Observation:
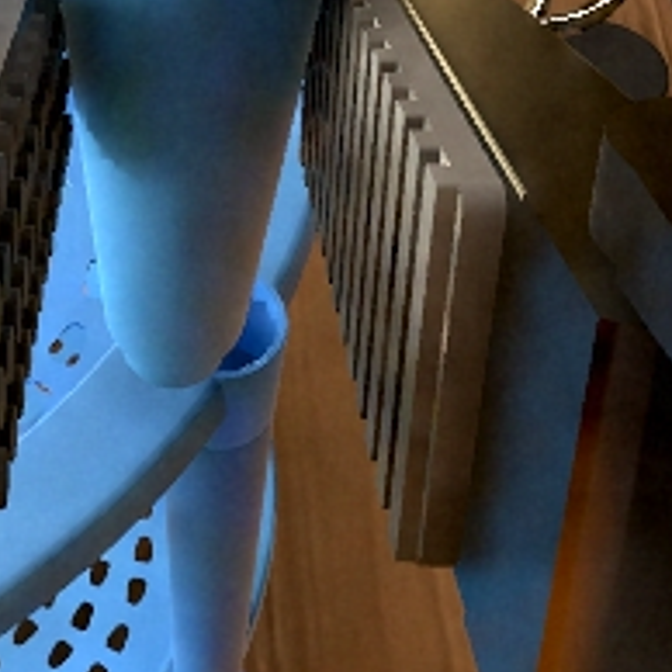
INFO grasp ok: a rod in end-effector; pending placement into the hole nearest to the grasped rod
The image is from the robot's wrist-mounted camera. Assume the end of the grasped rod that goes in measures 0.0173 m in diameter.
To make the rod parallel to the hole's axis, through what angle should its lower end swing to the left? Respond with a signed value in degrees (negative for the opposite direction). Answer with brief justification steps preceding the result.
Lower end at (173, 337)
50 mm back along its center line: (178, 230)
If it were straight, that would be at (169, 151)
The difference has a component of 10.9 px to the right
At about 7.87 px/mm, that's 10.9 / 7.87 = 1.4 mm
Its tail end leans asin(1.4 / 50) = 2° that way, so its lower end points to the left
Answer: -2

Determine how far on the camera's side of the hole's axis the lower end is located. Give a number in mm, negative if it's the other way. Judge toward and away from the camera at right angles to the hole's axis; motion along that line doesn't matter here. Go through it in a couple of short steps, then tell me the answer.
Lower end at (173, 337), hole at (220, 318)
Gap along the axis ≈ 7.9 mm
Pushed straight in, it lands at (174, 360)
Its miss has a component of 42.2 px nearer to the camera
Scale that way ≈ 5.28 px/mm
Offset = 42.2 / 5.28 = 8.0 mm
Answer: +8.0

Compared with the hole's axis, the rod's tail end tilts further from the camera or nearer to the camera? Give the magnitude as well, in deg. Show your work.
If it were straight, the rod would be seen about 28° from end-on
It's seen about 15° from end-on
Its tail end leans 28 - 15 = 13° nearer to the camera, so its lower end points further from the camera
Answer: 13 degrees nearer

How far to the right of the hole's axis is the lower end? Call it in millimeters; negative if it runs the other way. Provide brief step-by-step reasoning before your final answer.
Lower end at (173, 337), hole at (220, 318)
Gap along the axis ≈ 7.9 mm
Pushed straight in, it lands at (174, 360)
Its miss has a component of 45.7 px to the left
Scale that way ≈ 5.95 px/mm
Offset = 45.7 / 5.95 = 7.7 mm
Answer: -7.7
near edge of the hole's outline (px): (220, 370)
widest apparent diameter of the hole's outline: 115 px
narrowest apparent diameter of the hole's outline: 100 px
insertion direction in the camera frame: [0.06, 0.60, 0.80]
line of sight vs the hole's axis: 29 degrees
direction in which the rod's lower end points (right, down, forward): [0.04, 0.41, 0.91]
